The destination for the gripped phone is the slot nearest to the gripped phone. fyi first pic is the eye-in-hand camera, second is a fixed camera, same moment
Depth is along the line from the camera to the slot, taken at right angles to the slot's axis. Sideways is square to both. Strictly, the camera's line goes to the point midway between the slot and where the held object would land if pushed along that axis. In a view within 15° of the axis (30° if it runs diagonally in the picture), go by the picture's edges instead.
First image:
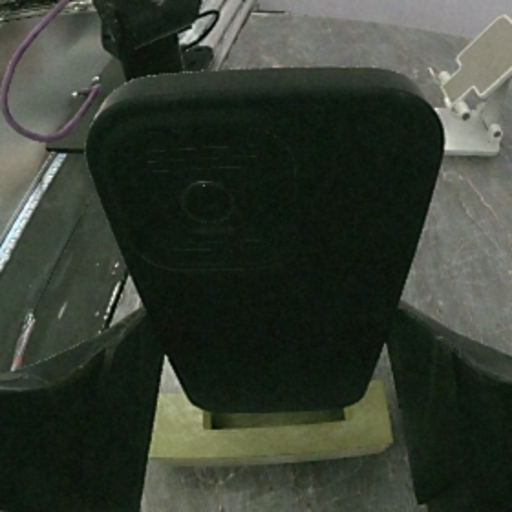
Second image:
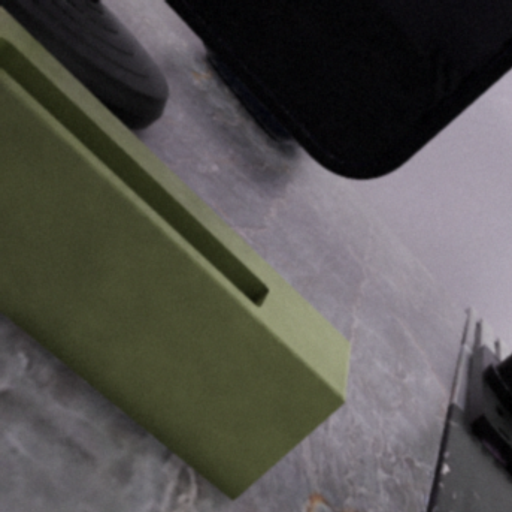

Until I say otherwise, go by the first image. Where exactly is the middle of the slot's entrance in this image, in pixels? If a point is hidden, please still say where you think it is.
(277, 412)

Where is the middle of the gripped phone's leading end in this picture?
(277, 401)

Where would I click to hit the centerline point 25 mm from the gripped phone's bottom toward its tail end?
(275, 379)

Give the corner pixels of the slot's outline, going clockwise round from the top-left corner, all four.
(202, 401), (350, 391), (354, 419), (202, 429)

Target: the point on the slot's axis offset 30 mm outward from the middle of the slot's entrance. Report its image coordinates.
(276, 397)

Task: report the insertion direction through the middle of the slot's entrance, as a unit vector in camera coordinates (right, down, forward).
[0.02, 0.59, 0.81]

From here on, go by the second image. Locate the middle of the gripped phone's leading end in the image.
(243, 77)

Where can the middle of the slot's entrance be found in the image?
(135, 176)

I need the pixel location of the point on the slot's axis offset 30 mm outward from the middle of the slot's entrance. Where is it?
(230, 86)

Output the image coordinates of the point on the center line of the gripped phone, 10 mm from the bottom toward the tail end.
(274, 47)

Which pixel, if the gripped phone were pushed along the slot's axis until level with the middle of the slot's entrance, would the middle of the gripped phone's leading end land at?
(139, 175)

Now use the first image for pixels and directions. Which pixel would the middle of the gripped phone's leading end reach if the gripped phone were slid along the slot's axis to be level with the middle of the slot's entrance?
(277, 417)

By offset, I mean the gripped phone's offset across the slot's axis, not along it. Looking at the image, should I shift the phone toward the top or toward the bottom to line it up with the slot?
Shift it toward the top of the image.

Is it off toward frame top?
No

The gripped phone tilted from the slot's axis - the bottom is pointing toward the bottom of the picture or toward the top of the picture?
Down

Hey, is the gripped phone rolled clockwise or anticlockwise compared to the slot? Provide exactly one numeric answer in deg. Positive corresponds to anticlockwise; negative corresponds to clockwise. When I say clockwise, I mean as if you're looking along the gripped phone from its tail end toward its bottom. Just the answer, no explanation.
-2

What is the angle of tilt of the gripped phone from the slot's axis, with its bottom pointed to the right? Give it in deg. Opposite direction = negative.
0
